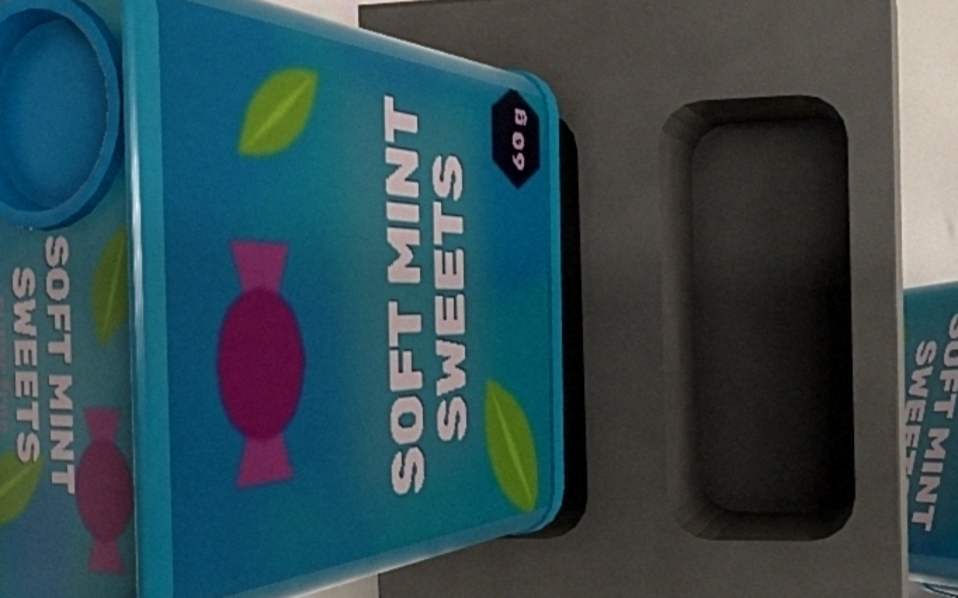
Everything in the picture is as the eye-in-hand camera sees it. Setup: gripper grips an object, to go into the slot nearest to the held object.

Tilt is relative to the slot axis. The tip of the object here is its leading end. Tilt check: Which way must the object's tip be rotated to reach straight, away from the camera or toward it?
The tip must be rotated 13° away from the camera.

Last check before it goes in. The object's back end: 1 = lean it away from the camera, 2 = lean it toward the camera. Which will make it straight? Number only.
2

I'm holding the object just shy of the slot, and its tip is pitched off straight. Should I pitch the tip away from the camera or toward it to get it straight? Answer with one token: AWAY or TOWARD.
AWAY

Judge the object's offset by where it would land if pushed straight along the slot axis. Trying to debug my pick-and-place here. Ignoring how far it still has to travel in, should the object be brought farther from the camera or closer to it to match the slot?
Farther

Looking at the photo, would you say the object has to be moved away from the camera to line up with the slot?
Yes

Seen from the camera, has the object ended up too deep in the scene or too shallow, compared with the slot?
Too shallow

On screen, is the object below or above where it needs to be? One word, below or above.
above
